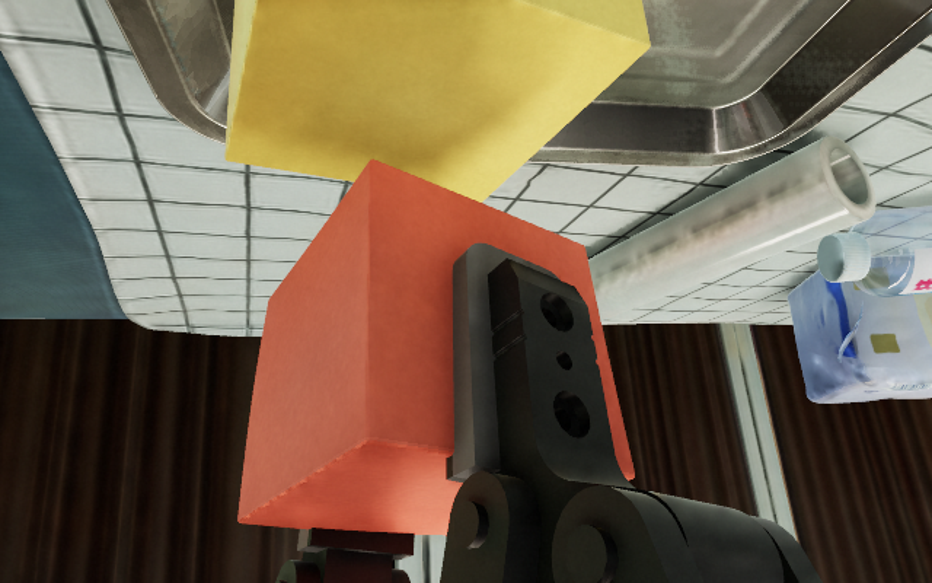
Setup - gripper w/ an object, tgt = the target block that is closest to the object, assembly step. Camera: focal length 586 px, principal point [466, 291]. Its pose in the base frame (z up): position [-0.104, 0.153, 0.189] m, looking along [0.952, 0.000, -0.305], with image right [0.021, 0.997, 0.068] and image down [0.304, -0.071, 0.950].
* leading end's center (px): [421, 272]
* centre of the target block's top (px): [414, 111]
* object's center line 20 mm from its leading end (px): [424, 356]
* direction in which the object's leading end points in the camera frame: [-0.07, -0.84, 0.54]
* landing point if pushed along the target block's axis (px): [415, 142]
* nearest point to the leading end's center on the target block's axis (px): [421, 251]

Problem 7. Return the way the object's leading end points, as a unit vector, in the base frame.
[0.25, -0.01, -0.97]

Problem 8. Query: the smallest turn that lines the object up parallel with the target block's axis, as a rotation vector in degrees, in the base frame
[0, 15, 0]

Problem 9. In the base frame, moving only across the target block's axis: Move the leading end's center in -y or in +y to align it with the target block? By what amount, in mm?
+y, 1.1 mm

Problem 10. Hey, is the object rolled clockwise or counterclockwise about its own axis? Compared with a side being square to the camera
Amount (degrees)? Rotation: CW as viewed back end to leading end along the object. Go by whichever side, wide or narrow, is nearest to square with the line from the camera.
clockwise, 32°

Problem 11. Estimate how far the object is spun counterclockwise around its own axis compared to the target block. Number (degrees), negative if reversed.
-9

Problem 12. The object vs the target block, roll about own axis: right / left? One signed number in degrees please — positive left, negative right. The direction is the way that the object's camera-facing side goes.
-9

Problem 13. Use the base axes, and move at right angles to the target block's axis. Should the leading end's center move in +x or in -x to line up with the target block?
-x

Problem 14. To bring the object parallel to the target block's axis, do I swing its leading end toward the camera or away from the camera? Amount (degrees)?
toward, 15°

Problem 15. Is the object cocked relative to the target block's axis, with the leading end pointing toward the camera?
no

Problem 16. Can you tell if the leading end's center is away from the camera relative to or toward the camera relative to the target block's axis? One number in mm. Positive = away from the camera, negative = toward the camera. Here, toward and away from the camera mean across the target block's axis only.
12.1

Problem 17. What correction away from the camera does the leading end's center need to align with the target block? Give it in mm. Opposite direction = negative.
-12.1
